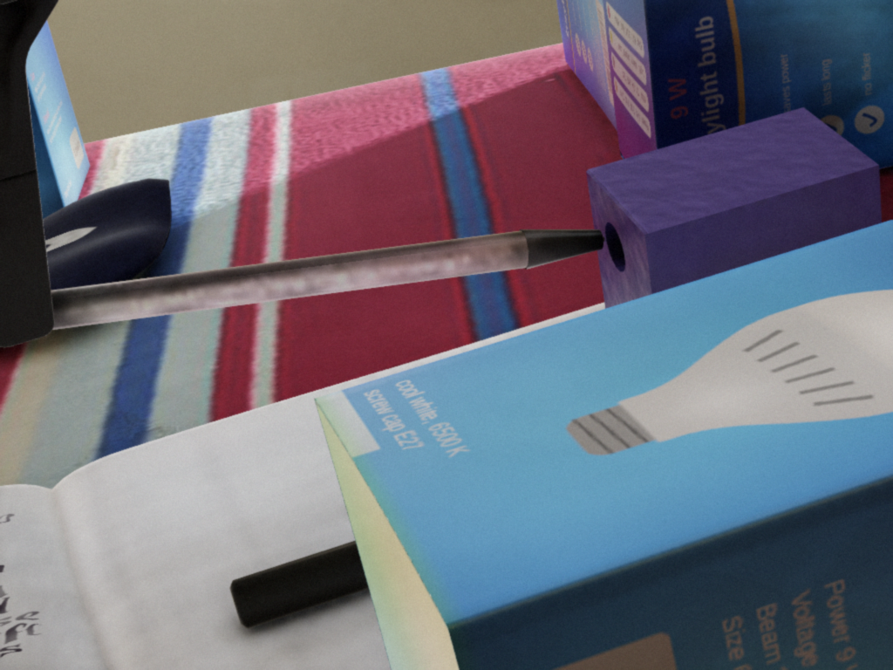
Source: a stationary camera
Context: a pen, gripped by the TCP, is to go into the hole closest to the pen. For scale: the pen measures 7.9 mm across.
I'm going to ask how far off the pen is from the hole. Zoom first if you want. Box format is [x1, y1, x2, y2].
[440, 140, 640, 340]
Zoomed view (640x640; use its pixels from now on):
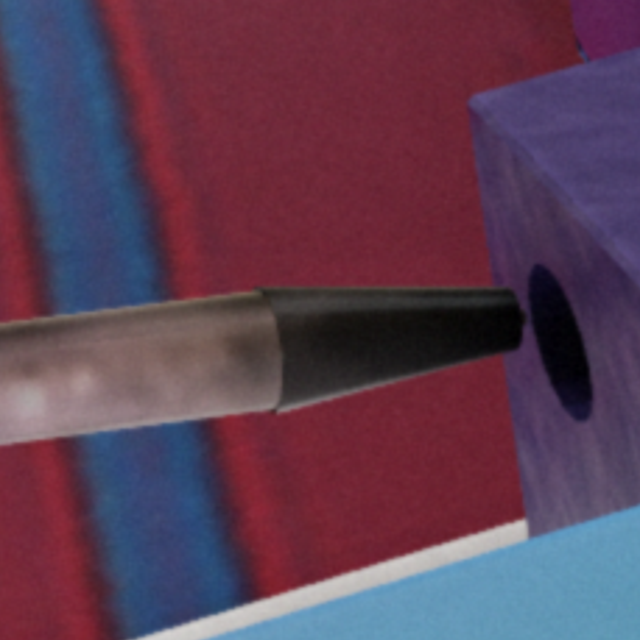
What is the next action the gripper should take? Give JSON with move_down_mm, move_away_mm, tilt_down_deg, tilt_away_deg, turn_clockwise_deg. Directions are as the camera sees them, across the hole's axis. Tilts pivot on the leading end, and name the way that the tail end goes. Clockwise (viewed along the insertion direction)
{"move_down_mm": 2.2, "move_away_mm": 3.1, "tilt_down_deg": 9, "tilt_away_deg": 3, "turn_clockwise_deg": 0}
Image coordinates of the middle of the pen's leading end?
(527, 316)
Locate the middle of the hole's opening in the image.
(560, 343)
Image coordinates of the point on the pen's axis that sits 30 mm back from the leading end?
(60, 376)
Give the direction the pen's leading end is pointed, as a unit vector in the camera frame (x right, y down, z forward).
[0.97, -0.13, 0.21]
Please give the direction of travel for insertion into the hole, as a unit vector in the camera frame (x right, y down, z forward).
[0.94, -0.28, 0.16]
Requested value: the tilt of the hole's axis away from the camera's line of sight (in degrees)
75 degrees
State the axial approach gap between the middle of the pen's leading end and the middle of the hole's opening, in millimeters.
2 mm
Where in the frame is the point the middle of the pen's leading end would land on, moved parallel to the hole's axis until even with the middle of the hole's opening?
(562, 305)
